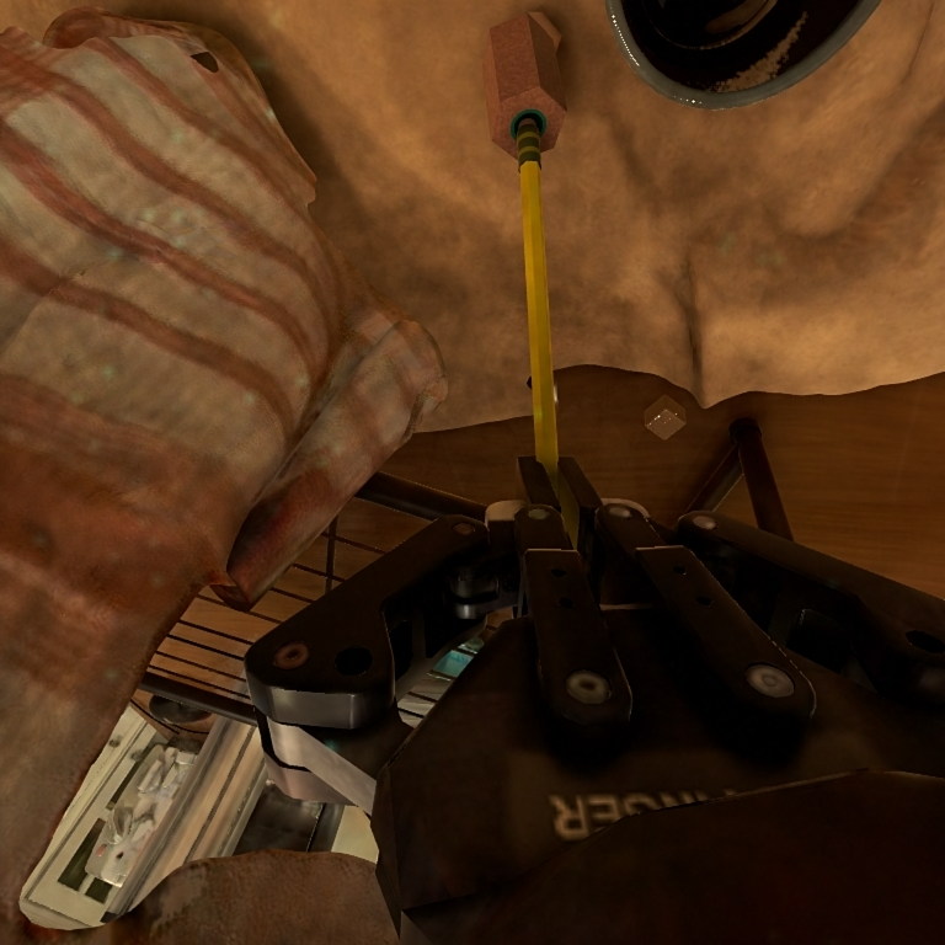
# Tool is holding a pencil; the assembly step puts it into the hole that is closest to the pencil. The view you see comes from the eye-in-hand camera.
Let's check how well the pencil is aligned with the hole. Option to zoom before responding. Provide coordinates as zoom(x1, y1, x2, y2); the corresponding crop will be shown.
zoom(450, 70, 580, 200)
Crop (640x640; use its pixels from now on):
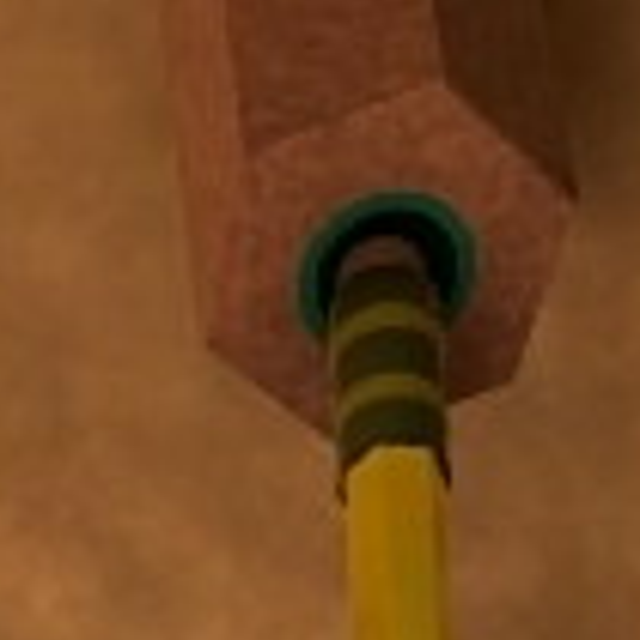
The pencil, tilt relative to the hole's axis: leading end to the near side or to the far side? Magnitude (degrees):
8° to the near side
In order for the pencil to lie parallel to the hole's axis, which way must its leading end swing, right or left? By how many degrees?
5° left
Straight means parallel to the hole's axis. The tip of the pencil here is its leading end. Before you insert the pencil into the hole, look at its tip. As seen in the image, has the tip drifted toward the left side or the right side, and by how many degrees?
The right side, 5 degrees
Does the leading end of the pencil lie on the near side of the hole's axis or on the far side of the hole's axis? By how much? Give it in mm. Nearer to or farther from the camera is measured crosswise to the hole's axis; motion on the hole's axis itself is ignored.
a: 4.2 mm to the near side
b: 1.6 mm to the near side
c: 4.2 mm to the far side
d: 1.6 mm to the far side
b
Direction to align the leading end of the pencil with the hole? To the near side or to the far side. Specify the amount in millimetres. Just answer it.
1.6 mm to the far side
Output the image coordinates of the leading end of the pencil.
x=381, y=263
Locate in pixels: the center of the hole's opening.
x=386, y=278
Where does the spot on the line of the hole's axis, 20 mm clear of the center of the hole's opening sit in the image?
x=420, y=487
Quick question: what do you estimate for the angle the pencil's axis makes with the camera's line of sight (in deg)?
47
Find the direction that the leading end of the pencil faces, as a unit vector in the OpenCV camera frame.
[-0.03, -0.98, 0.18]
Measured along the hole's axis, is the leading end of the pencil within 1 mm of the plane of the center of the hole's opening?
yes
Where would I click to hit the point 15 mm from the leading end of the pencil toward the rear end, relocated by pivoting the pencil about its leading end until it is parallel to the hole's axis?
x=406, y=418
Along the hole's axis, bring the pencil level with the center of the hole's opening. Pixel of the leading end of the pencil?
x=380, y=259
